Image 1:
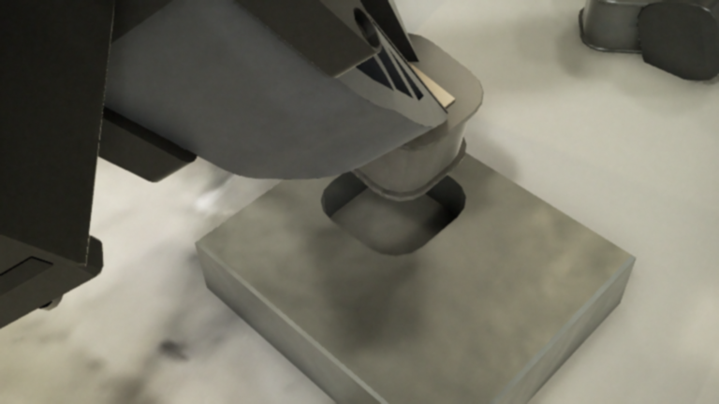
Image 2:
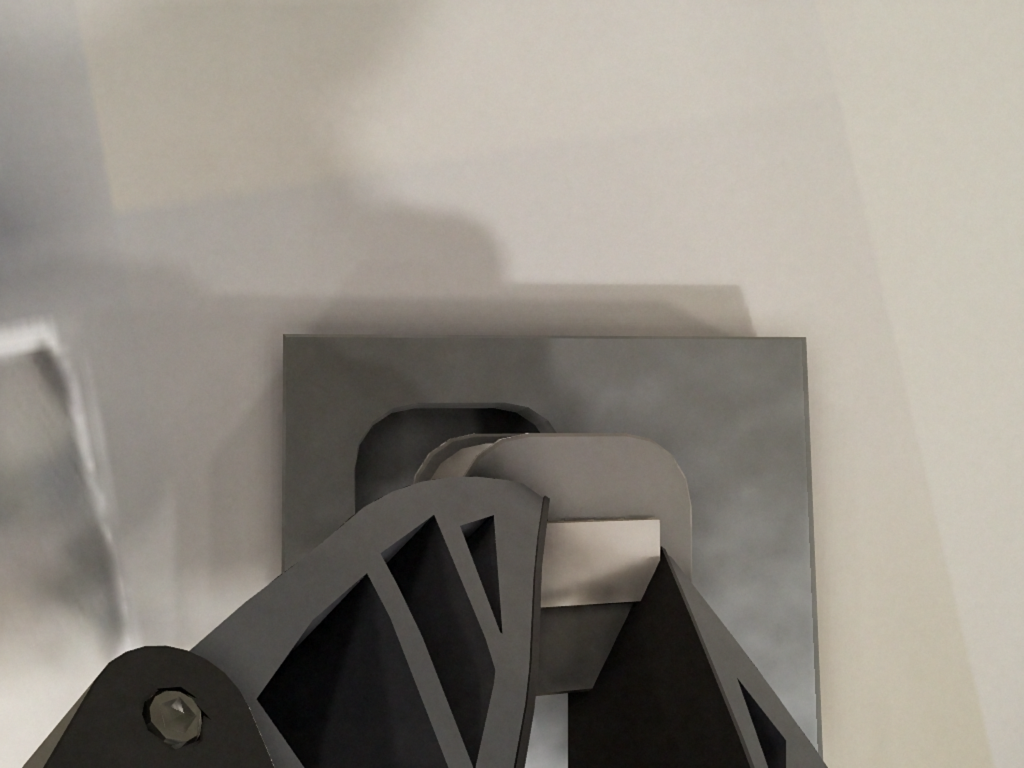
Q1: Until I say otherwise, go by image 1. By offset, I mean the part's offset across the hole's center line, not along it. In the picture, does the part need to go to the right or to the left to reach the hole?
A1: It needs to go to the left.

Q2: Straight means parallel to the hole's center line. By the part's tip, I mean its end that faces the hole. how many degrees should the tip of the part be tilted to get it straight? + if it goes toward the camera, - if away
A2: +9°

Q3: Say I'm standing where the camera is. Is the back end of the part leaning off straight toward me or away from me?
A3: Toward

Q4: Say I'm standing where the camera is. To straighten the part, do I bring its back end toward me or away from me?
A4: Away

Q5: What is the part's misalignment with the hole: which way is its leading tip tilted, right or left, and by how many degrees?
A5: Left, 7 degrees

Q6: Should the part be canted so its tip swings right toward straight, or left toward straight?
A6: Right

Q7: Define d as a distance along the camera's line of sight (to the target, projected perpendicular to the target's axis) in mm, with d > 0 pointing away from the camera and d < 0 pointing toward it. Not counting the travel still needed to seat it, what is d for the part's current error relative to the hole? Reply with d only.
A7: -5

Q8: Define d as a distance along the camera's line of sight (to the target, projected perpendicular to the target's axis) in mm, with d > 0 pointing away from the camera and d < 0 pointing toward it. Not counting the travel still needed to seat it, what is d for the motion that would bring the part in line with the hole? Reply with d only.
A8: 5
